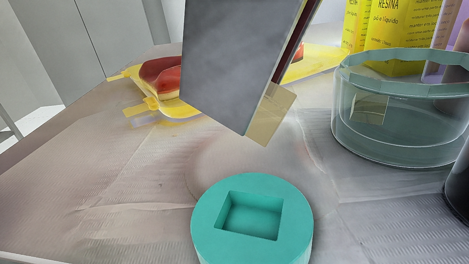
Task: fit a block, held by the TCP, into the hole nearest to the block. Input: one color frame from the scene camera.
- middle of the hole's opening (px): x=250, y=212
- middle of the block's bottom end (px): x=249, y=120
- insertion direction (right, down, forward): [0.11, 0.85, 0.52]
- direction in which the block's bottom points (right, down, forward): [-0.26, 0.65, 0.71]
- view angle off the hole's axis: 39 degrees
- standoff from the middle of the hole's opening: 30.5 mm
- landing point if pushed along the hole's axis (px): x=254, y=181
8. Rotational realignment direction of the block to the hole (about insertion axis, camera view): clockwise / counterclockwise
counterclockwise
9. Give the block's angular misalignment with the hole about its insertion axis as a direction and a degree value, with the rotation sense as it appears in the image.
clockwise 11 deg
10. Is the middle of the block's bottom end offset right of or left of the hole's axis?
right
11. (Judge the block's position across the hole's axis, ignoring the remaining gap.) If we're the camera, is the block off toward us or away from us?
away from us
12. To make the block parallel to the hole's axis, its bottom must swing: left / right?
right
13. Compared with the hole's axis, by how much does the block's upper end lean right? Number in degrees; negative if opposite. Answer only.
21
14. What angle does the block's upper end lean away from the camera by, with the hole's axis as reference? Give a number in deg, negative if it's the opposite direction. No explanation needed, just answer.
-17
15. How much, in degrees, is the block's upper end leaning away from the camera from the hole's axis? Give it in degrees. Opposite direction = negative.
-17
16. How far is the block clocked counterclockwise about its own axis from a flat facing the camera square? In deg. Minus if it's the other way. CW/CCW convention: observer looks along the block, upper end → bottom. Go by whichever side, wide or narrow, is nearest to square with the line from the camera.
-11
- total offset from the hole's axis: 16.5 mm
